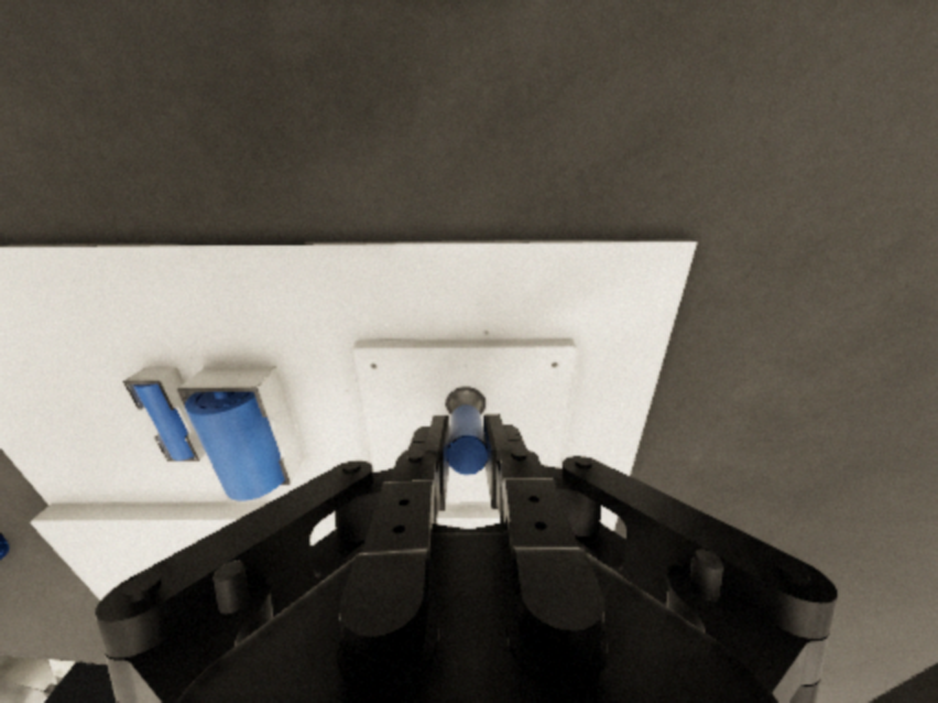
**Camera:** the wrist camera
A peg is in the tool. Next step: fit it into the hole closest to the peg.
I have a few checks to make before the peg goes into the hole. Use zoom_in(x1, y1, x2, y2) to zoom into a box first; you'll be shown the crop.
zoom_in(360, 370, 550, 560)
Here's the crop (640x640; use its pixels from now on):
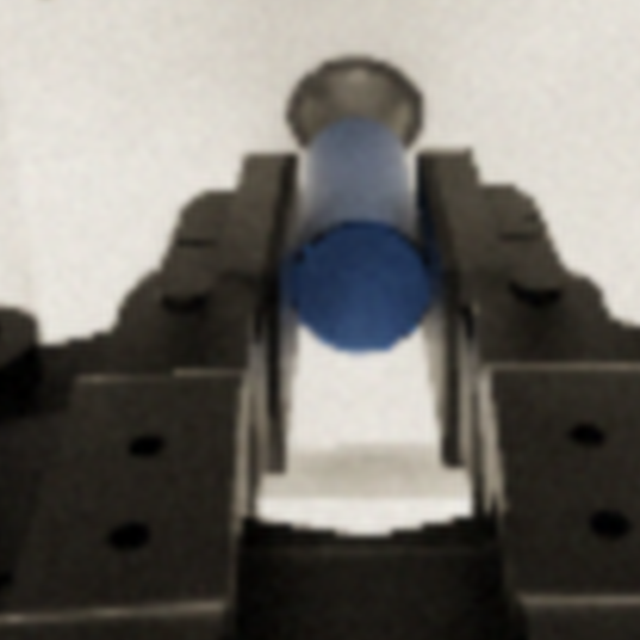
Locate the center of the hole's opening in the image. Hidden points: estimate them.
[355, 114]
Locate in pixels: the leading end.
[356, 165]
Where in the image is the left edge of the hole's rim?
[301, 114]
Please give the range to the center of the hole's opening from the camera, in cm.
18.9 cm
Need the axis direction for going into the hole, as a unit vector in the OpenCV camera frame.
[0.00, -0.47, 0.88]
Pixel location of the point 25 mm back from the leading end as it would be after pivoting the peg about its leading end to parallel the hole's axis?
[355, 281]
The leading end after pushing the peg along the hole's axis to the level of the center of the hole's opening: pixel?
[356, 143]
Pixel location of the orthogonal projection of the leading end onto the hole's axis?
[355, 136]
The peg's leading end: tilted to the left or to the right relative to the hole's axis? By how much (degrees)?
0°
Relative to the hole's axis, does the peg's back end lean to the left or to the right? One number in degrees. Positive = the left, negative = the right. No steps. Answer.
0
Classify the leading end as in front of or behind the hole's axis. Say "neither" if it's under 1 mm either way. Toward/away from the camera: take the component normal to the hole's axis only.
Behind
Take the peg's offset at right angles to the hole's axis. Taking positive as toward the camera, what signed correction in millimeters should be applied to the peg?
+6 mm
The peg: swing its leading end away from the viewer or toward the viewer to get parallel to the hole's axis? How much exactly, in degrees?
Toward, 23°
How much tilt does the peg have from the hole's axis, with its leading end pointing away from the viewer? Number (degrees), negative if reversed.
23
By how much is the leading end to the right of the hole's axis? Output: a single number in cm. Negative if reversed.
0.0
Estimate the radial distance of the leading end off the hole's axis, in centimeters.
0.6 cm
